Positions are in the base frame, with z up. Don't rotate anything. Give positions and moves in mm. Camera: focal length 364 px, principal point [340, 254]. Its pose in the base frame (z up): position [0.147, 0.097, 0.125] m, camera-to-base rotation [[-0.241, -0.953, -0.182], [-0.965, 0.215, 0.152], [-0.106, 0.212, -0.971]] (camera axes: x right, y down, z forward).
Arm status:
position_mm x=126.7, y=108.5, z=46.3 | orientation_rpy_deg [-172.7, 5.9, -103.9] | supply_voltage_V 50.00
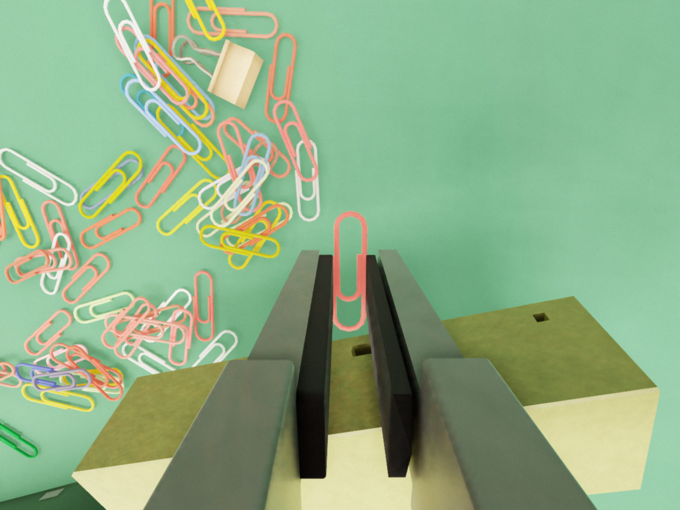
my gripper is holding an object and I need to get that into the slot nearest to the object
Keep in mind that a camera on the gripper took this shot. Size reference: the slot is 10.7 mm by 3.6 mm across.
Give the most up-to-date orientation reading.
[-172.7, 5.9, -103.9]
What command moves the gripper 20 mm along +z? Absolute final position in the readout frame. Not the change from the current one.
x=126.7, y=108.5, z=66.3
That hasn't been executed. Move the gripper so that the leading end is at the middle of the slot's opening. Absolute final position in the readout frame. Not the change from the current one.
x=120.9, y=104.2, z=44.5
